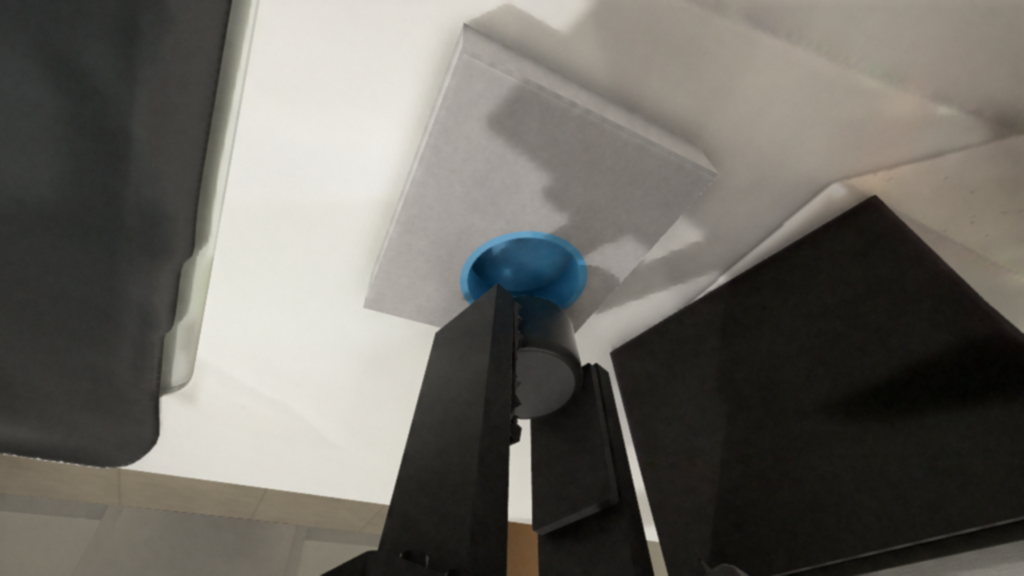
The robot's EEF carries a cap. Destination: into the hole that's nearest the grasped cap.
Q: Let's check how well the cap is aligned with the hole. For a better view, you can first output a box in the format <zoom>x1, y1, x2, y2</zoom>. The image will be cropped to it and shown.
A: <zoom>410, 180, 700, 470</zoom>
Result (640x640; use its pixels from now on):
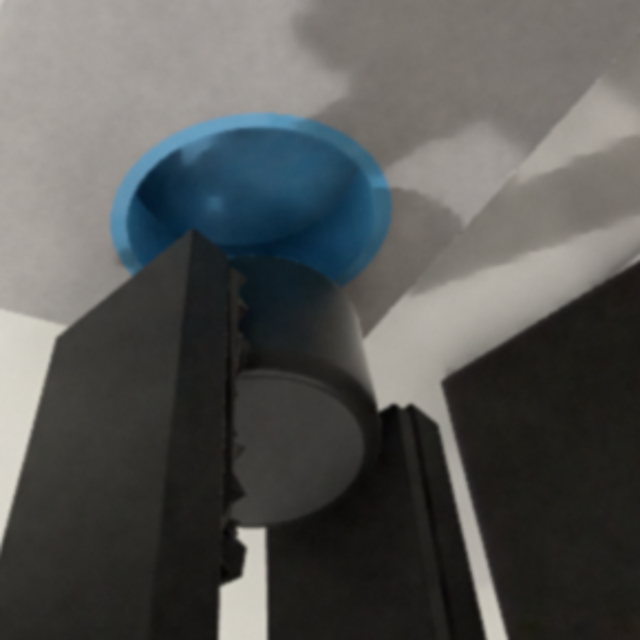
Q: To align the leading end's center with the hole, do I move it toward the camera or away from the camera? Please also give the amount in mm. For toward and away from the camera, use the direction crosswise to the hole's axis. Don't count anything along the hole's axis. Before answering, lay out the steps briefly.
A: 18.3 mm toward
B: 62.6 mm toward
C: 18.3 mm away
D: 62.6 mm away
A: Leading end at (250, 342), hole at (251, 225)
Gap along the axis ≈ 7.2 mm
Pushed straight in, it lands at (247, 307)
Its miss has a component of 81.1 px away from the camera
Scale that way ≈ 4.44 px/mm
Offset = 81.1 / 4.44 = 18.3 mm
Answer: A
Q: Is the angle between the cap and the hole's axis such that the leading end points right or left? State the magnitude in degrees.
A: Right, 1 degree
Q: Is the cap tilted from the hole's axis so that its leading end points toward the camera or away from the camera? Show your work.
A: If it were straight, the cap would be seen about 51° from end-on
It's seen about 41° from end-on
Its back end leans 51 - 41 = 10° toward the camera, so its leading end points away from the camera
Answer: Away
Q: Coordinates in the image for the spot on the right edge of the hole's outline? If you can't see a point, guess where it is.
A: (375, 212)
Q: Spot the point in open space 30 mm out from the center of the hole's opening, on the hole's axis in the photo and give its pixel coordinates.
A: (270, 391)
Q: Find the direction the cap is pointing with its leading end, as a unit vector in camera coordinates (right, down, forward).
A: [-0.03, -0.57, 0.82]
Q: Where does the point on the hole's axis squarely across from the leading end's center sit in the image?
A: (255, 260)
